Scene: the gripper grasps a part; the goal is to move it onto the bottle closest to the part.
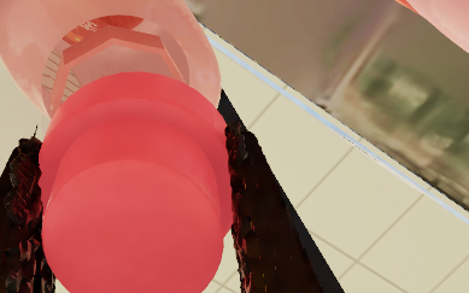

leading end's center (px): (137, 163)
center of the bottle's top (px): (120, 101)
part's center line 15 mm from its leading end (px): (134, 203)
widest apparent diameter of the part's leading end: 195 px
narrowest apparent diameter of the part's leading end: 175 px
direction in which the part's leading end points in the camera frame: [0.10, -0.28, 0.95]
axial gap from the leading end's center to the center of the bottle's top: 25.6 mm
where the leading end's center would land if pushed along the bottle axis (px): (119, 101)
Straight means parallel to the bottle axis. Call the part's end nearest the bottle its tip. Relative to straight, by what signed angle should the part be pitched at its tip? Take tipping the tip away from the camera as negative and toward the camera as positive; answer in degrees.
+8.3°
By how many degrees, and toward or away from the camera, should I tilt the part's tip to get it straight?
8.3 degrees, toward the camera.
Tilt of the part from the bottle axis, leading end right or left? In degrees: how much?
9.1° right
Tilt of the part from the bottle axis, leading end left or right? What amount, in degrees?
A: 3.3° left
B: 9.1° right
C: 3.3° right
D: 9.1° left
B
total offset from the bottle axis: 0.2 mm
